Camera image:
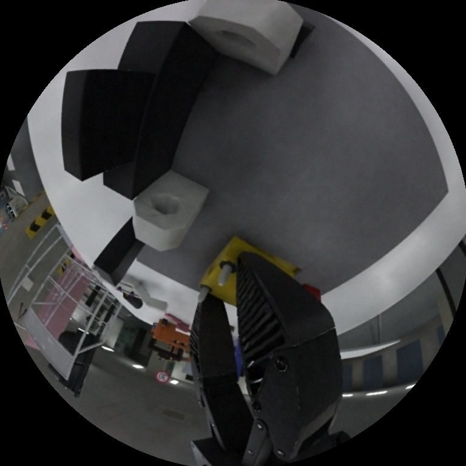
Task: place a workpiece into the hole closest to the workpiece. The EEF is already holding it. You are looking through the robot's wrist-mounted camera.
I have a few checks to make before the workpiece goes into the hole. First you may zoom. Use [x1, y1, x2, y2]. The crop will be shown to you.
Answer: [150, 170, 320, 340]
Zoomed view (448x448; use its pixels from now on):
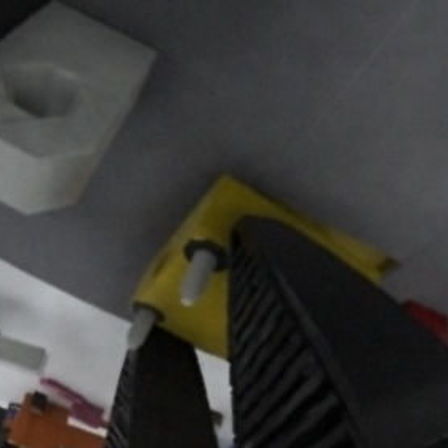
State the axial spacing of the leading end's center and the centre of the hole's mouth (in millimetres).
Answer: 5.2 mm
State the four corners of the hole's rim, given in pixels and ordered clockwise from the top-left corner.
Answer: (256, 190), (402, 264), (303, 326), (179, 275)
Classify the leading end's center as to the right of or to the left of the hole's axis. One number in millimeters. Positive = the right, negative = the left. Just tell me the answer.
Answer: -8.0
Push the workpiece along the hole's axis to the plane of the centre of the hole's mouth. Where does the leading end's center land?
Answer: (260, 249)
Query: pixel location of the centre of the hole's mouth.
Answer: (285, 272)
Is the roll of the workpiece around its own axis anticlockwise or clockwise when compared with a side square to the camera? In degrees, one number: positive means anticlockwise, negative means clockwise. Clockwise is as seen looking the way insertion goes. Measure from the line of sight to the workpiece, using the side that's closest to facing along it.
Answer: -22
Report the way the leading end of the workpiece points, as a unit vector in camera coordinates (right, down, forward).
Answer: [0.30, -0.62, 0.73]
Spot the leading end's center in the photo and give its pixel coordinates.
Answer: (257, 265)
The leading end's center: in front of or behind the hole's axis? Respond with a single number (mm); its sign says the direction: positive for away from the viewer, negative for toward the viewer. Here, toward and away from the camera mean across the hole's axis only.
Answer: -9.6
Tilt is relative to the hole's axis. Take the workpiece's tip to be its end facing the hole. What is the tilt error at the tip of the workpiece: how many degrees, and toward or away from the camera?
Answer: 2° away from the camera
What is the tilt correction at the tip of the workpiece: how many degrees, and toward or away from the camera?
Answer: 2° toward the camera
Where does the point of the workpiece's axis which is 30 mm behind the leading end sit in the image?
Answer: (223, 364)
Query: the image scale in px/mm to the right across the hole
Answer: 3.4
